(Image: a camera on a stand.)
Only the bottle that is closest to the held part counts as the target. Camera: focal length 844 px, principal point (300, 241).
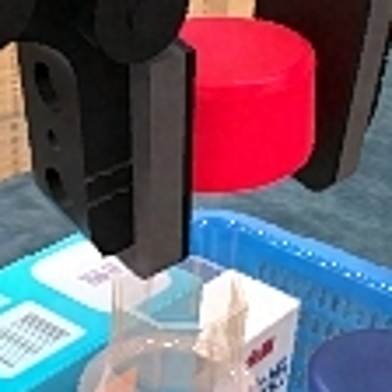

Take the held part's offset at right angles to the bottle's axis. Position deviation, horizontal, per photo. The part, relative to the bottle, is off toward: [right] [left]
Right
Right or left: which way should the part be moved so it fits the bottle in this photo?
left
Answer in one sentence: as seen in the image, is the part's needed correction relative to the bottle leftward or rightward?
Its needed correction is leftward.
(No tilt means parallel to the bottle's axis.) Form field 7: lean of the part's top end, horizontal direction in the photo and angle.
Left, 8°
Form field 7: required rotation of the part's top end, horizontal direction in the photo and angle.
Right, 8°
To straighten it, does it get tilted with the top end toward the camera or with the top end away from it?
Top away
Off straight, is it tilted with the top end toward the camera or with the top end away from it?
Top toward
